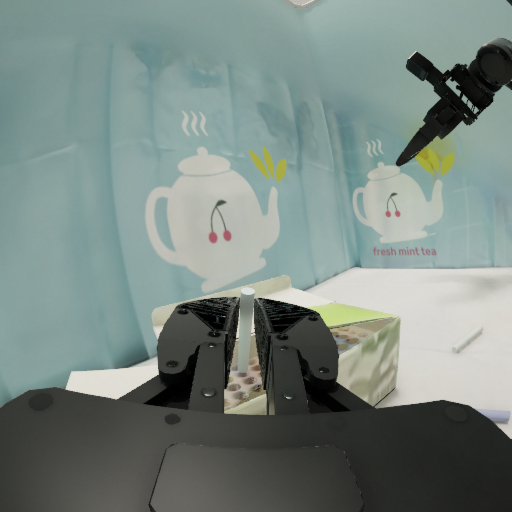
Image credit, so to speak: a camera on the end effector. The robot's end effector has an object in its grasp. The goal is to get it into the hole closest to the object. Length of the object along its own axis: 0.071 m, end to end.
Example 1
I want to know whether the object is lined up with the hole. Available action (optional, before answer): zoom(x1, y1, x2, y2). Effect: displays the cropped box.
zoom(190, 300, 290, 400)
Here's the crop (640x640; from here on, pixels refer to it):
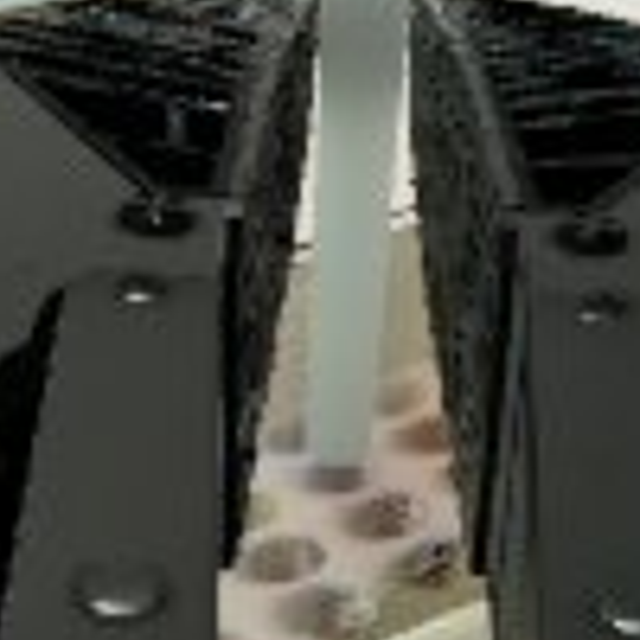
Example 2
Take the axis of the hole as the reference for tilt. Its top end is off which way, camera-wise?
Toward the camera.
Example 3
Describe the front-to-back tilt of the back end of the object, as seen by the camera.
Leaning toward the camera
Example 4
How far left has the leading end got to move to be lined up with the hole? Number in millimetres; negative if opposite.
0
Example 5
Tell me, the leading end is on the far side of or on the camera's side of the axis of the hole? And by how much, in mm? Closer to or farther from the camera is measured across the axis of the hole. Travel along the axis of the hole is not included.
0 mm
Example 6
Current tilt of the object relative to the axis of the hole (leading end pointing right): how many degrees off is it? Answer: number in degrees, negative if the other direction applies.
-9.6
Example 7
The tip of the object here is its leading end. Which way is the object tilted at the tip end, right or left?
Left
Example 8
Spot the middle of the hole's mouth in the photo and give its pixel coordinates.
(345, 474)
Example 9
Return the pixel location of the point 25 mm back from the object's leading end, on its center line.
(347, 295)
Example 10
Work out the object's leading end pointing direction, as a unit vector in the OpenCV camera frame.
[-0.07, 0.92, 0.39]
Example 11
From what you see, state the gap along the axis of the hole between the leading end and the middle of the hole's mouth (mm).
4
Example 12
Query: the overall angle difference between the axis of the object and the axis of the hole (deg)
20.8
